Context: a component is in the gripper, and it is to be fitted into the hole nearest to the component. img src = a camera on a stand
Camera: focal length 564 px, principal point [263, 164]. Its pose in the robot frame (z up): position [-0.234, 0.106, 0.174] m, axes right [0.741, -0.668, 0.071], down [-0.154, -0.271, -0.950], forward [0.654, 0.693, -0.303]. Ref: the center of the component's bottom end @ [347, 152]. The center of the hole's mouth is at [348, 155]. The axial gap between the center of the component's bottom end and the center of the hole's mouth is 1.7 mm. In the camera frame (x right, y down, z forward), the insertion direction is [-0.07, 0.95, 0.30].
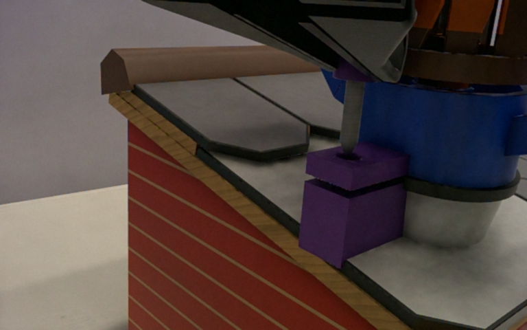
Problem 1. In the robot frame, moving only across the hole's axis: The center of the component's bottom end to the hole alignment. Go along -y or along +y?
+y
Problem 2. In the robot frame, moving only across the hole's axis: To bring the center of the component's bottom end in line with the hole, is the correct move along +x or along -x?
+x
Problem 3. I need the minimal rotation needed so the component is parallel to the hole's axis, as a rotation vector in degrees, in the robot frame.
[2, -3, 0]
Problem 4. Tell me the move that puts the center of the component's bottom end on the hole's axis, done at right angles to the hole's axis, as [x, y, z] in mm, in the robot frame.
[2.2, 0.9, 0.0]
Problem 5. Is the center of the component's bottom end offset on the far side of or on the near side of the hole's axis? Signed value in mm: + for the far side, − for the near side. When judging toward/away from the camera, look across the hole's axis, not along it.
-2.3
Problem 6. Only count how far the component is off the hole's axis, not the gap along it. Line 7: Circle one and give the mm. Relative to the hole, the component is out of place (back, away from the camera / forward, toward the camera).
Forward, toward the camera, 2.3 mm
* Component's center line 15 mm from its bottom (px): [352, 107]
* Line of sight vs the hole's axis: 74°
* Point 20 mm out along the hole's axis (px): [356, 96]
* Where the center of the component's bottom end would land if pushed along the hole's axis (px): [346, 157]
